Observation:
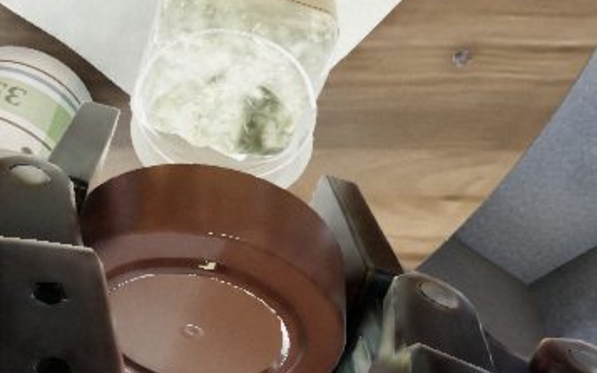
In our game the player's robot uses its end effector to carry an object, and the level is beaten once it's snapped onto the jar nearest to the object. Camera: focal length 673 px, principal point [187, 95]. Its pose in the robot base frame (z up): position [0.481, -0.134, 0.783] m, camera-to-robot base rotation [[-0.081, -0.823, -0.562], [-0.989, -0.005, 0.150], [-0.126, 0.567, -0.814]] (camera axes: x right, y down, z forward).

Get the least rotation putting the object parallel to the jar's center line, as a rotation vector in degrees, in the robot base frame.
[1, 2, 0]
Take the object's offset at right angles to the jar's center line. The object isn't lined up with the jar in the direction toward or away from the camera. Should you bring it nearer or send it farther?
Farther
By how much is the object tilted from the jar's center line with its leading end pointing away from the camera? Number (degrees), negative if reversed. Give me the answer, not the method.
-2
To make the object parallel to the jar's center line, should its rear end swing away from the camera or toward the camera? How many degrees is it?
2° toward
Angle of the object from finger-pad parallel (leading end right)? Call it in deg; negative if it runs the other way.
+1
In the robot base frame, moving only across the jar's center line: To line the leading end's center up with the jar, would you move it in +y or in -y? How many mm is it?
0.3 mm +y
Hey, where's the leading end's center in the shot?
[202, 264]
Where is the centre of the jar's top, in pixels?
[220, 138]
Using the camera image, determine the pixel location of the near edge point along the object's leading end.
[216, 163]
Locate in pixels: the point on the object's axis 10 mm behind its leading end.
[193, 317]
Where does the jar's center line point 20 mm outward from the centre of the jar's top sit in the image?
[211, 206]
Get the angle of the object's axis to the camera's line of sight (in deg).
52
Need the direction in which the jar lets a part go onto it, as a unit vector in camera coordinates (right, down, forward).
[0.13, -0.57, 0.81]
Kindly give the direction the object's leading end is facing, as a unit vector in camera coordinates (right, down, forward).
[0.14, -0.60, 0.79]
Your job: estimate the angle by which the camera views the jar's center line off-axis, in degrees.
39
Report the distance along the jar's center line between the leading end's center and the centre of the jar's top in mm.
36.1 mm
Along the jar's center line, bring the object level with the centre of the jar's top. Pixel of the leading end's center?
[221, 128]
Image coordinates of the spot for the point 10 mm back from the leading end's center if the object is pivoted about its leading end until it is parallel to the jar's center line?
[195, 316]
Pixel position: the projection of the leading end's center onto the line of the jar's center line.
[201, 275]
